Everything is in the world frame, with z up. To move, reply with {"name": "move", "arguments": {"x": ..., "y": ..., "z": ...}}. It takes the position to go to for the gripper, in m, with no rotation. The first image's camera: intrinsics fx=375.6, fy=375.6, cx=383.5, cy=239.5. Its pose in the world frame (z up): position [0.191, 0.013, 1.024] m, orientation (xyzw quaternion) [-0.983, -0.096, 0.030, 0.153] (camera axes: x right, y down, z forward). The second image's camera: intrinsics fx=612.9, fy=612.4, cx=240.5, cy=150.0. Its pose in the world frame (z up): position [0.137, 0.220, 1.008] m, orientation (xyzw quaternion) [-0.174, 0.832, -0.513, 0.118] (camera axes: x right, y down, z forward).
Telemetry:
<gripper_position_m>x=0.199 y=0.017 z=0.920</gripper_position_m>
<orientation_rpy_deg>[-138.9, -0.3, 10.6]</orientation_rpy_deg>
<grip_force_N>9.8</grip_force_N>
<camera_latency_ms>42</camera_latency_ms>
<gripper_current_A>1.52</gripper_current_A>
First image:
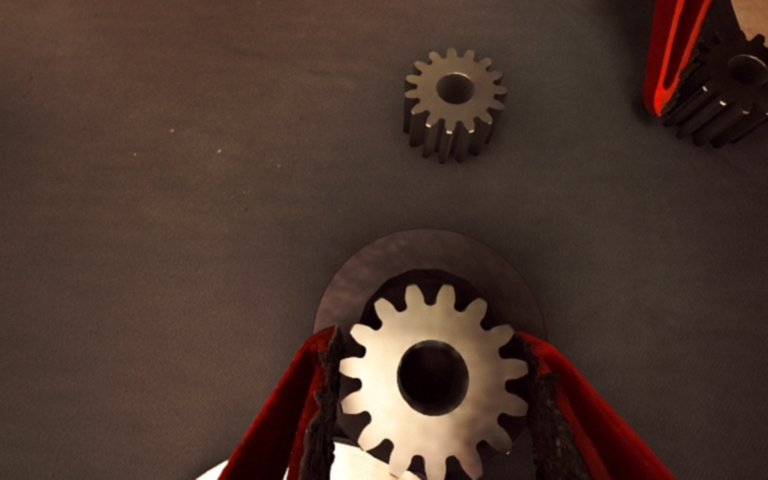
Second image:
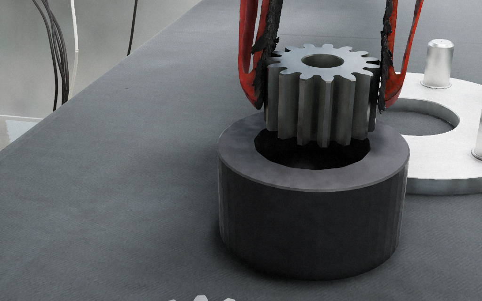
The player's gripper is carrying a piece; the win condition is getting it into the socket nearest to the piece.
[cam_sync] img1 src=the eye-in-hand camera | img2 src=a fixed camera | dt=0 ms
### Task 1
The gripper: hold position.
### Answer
{"name": "move", "arguments": {"x": 0.199, "y": 0.017, "z": 0.920}}
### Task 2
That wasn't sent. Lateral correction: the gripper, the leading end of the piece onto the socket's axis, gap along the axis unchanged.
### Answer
{"name": "move", "arguments": {"x": 0.198, "y": 0.027, "z": 0.920}}
